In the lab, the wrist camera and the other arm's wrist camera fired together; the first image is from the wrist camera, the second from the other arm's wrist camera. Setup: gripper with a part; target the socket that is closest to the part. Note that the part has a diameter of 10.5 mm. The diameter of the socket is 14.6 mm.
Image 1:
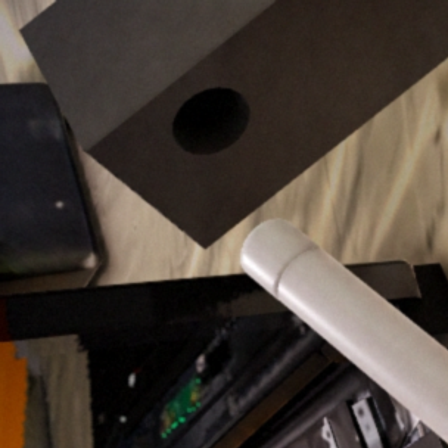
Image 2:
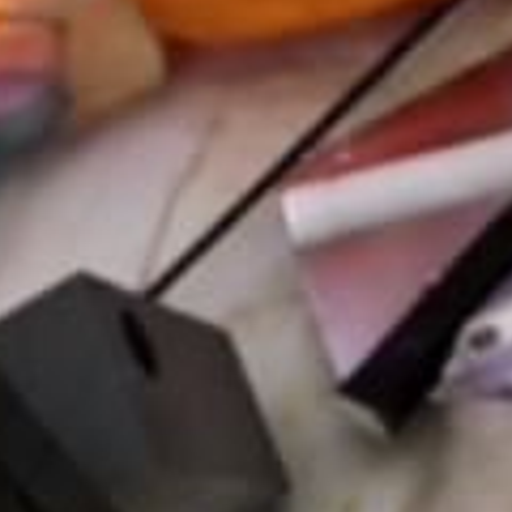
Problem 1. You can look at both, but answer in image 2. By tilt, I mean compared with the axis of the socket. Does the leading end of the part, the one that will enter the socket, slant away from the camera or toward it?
toward
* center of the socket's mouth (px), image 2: (140, 344)
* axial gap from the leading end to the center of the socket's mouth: 35.6 mm
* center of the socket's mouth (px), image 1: (211, 121)
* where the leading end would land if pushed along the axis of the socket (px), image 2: (123, 311)
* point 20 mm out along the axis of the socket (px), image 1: (256, 189)
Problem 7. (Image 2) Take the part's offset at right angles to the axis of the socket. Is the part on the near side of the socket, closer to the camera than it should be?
Yes
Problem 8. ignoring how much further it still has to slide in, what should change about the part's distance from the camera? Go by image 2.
make it farther
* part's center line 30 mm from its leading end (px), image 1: (394, 351)
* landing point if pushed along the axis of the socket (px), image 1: (179, 112)
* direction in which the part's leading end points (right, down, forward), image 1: [-0.73, -0.56, 0.39]
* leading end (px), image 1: (261, 241)
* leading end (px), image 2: (286, 220)
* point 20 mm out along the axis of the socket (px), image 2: (230, 293)
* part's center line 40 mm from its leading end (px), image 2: (491, 166)
